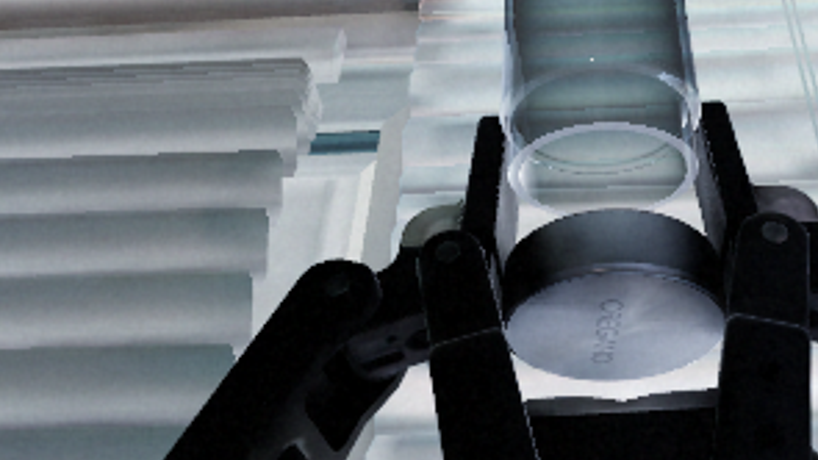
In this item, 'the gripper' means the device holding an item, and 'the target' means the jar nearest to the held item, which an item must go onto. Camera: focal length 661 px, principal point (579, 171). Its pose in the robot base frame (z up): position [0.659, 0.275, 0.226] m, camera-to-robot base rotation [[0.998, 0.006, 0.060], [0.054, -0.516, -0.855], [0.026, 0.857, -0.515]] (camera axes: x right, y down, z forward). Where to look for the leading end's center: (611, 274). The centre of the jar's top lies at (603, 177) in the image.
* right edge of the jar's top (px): (699, 172)
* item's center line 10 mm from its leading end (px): (613, 317)
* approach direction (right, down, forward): [-0.03, -0.86, 0.52]
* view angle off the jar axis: 60°
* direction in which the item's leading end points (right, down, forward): [-0.02, -0.74, 0.67]
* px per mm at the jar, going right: 4.9
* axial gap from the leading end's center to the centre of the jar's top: 16.0 mm
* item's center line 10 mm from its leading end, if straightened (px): (613, 321)
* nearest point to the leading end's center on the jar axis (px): (607, 249)
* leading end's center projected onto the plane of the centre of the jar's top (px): (607, 206)
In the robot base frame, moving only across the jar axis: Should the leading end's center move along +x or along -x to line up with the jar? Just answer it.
-x
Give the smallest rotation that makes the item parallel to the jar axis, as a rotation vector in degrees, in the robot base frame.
[11, 1, 0]
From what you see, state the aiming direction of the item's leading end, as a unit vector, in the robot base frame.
[0.02, -0.19, -0.98]
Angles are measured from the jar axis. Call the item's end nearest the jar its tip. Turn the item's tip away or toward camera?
toward
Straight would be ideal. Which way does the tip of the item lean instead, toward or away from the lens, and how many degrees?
Away from the lens, 11°
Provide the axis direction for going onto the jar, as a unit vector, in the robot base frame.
[0.00, 0.00, -1.00]
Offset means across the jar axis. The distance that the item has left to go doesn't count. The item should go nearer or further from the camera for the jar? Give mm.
Nearer, 12.7 mm.
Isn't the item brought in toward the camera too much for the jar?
No
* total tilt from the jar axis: 11°
